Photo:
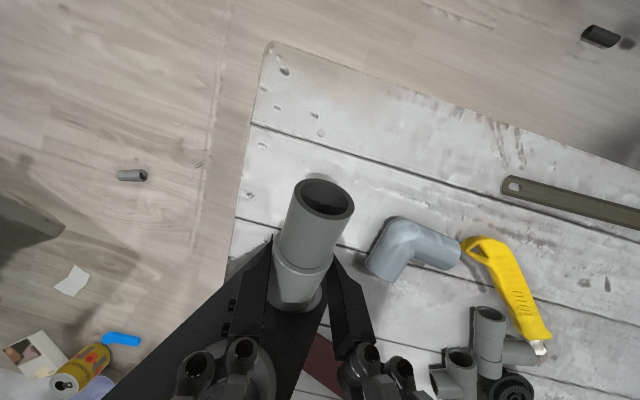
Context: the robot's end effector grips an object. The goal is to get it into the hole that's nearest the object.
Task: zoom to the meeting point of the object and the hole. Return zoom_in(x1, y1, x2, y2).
zoom_in(160, 140, 370, 350)
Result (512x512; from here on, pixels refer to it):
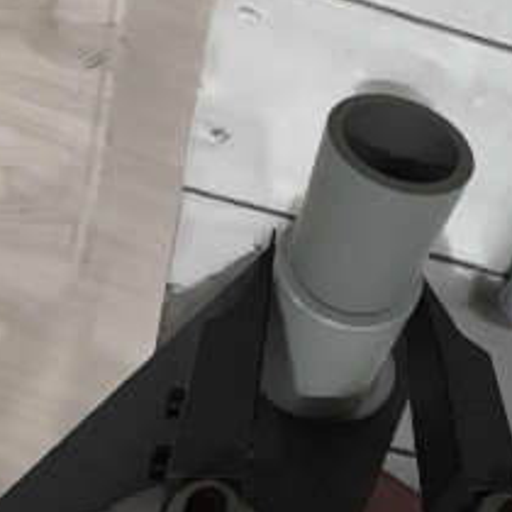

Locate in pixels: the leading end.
(314, 353)

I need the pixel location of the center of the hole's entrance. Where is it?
(325, 355)

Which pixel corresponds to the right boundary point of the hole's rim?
(383, 375)

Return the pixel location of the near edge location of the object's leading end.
(292, 414)

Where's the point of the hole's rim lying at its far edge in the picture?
(339, 313)

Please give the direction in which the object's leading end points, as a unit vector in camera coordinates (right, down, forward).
[-0.30, 0.74, 0.60]

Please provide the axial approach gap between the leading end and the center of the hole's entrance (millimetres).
5.4

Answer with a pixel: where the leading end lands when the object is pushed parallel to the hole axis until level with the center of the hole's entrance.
(309, 367)

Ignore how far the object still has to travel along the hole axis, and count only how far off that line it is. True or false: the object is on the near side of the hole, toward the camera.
True

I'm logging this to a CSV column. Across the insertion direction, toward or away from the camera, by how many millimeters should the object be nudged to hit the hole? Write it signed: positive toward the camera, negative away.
-5.6

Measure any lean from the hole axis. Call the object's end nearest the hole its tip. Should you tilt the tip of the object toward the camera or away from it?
toward

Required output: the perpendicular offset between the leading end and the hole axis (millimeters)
6.4
